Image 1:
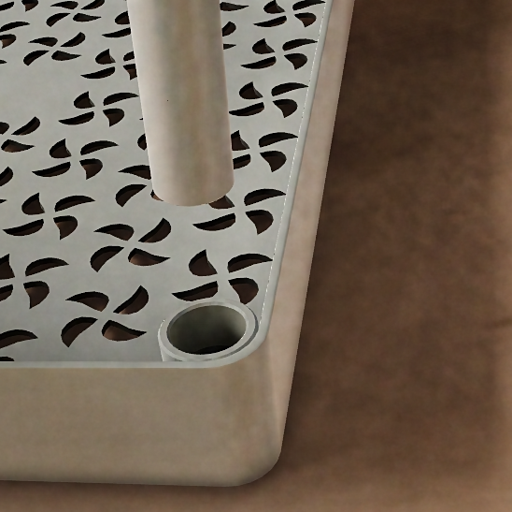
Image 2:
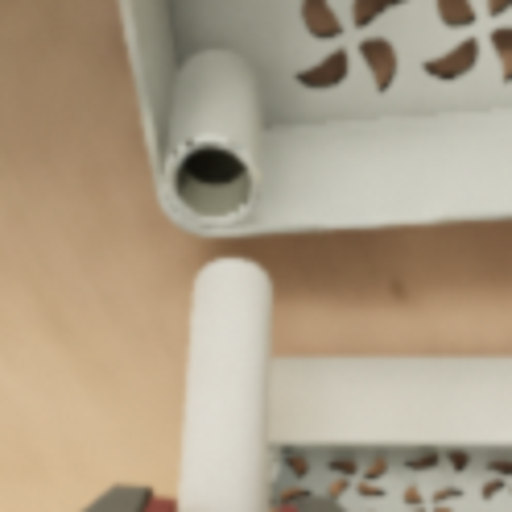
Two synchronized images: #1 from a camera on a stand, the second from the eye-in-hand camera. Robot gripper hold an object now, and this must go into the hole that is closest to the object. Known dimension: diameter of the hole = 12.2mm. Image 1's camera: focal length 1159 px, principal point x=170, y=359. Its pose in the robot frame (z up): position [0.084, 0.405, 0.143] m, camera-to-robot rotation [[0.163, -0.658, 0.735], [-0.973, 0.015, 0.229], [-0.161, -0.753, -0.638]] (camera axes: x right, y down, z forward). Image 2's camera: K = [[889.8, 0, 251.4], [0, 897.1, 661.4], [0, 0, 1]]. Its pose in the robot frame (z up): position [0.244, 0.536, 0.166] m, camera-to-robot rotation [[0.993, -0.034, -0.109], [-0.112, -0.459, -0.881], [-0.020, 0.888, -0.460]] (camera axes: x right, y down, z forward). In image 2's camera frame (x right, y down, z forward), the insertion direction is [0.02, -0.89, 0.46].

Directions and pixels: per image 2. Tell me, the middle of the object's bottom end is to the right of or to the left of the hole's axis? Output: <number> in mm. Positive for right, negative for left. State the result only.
4
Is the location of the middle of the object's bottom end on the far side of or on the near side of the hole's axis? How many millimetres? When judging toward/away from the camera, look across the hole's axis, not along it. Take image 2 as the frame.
0 mm
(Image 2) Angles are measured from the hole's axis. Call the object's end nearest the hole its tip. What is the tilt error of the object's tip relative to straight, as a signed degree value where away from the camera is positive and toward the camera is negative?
-3°
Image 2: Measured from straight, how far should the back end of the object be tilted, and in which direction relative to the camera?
3°, toward the camera
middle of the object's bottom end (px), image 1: x=193, y=184
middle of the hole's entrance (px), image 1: x=207, y=327
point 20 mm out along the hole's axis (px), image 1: x=188, y=223
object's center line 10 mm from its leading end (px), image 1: x=187, y=125
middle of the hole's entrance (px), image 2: x=212, y=185
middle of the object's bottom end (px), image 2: x=233, y=289
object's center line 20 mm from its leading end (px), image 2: x=228, y=391
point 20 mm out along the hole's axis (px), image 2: x=207, y=267
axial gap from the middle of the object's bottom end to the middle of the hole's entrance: 24 mm
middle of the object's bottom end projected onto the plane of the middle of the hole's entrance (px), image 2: x=237, y=187
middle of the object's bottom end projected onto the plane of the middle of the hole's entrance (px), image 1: x=215, y=311
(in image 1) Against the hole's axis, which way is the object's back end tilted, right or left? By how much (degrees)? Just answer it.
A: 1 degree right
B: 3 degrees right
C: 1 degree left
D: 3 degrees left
B
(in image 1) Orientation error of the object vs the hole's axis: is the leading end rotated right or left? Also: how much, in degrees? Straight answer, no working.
3 degrees left
